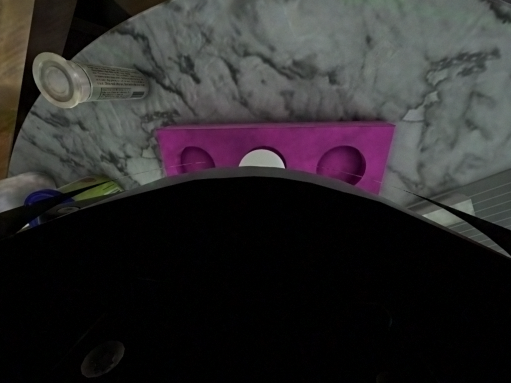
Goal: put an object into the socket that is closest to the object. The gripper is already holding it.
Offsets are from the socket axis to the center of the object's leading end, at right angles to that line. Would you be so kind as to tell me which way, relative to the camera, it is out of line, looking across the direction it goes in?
Toward the camera
